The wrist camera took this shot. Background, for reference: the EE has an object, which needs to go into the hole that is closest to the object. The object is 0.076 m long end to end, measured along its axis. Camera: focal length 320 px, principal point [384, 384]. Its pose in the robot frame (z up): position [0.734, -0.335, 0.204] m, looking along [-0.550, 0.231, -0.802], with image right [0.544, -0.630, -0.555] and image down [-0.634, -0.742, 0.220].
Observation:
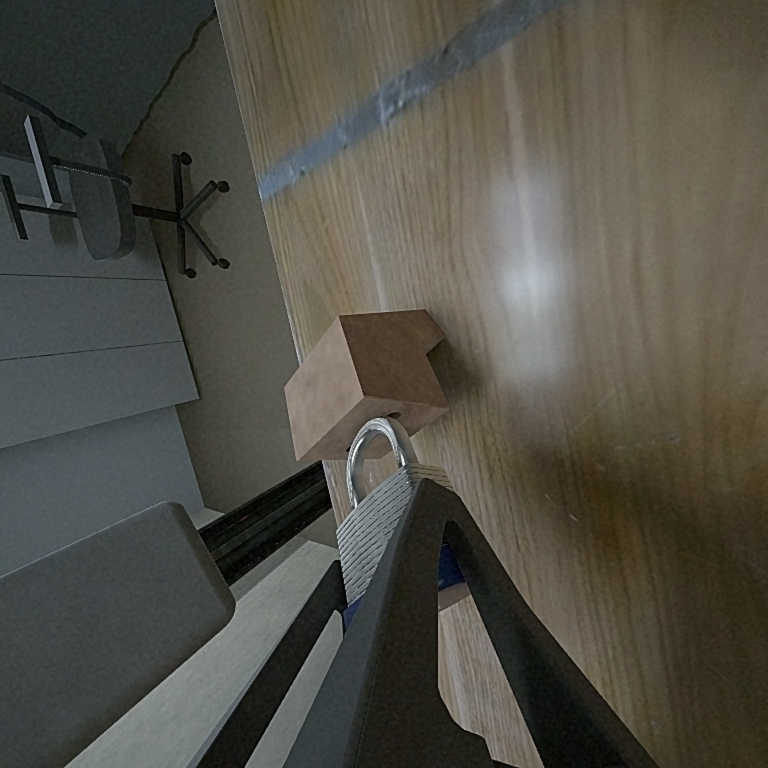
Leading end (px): [365, 426]
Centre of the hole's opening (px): [371, 433]
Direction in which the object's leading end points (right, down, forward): [-0.26, -0.68, 0.68]
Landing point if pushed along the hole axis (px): [364, 422]
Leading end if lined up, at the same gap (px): [373, 437]
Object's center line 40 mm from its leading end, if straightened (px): [391, 513]
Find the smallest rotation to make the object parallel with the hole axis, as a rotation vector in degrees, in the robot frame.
[9, -5, -8]
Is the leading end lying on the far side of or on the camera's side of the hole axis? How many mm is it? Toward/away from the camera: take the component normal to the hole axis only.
Camera's side, 15.5 mm
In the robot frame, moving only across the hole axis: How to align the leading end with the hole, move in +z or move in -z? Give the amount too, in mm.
-z, 10.9 mm
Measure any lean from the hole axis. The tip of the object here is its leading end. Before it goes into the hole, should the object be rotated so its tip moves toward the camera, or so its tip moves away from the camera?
It should be rotated so its tip moves toward the camera.
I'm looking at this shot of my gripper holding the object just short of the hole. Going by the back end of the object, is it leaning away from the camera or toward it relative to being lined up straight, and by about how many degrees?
Toward the camera, 13°
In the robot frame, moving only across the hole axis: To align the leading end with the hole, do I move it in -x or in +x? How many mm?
-x, 10.4 mm
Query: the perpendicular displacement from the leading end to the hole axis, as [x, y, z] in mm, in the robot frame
[-10.4, -4.1, -10.9]
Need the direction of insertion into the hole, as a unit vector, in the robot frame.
[0.08, 0.90, -0.42]
